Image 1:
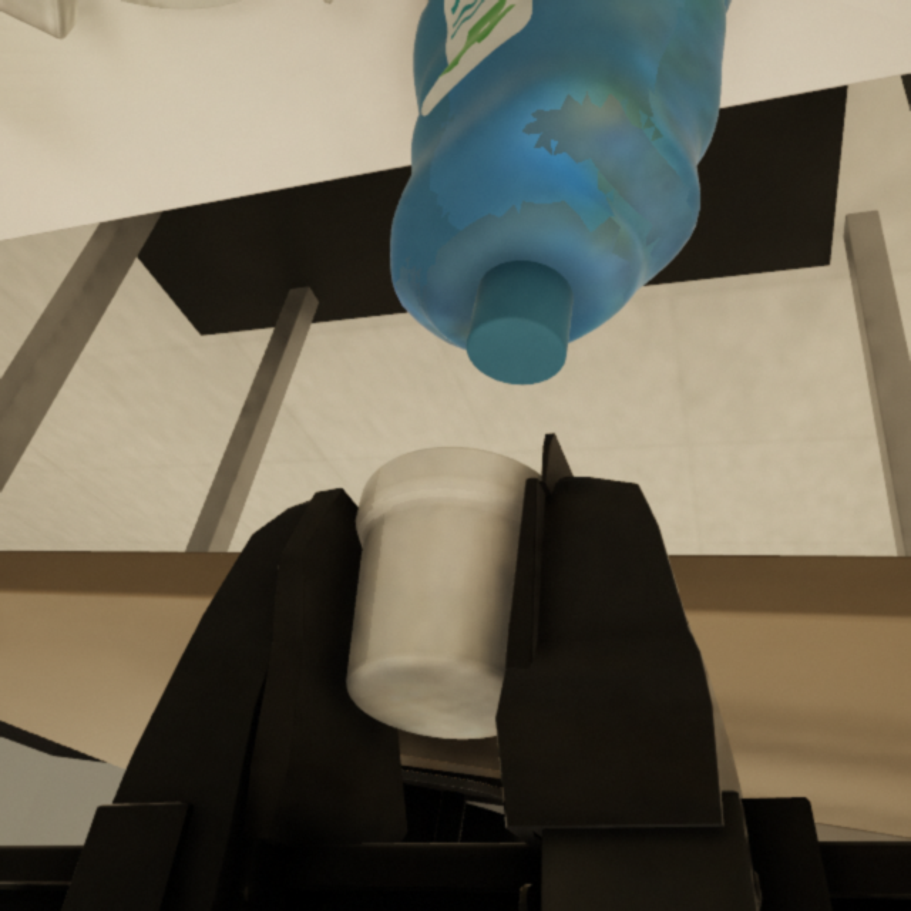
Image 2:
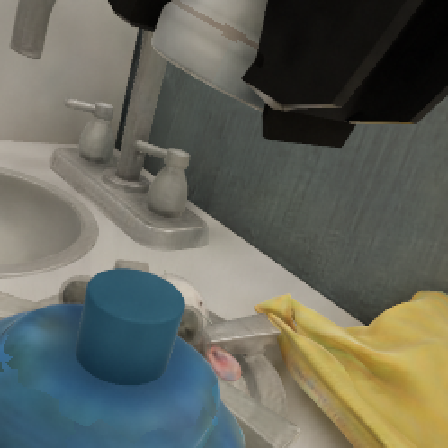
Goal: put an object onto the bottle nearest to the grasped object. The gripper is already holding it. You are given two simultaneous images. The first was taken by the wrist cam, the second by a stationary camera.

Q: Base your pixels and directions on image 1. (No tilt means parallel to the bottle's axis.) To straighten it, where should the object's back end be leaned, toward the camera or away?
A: It should be leaned away from the camera.

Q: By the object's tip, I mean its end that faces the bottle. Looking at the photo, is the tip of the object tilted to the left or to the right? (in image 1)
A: To the left.

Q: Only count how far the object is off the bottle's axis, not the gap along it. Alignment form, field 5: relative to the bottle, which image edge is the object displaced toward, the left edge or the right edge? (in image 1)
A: Left edge

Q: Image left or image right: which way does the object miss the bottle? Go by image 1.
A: Image left

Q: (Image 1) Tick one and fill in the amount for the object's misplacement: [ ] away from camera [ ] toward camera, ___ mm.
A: Toward camera, 7.4 mm

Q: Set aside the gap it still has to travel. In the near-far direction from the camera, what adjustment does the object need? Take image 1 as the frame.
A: Move it farther from the camera.

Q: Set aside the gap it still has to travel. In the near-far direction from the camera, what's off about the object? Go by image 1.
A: It's too near the camera.
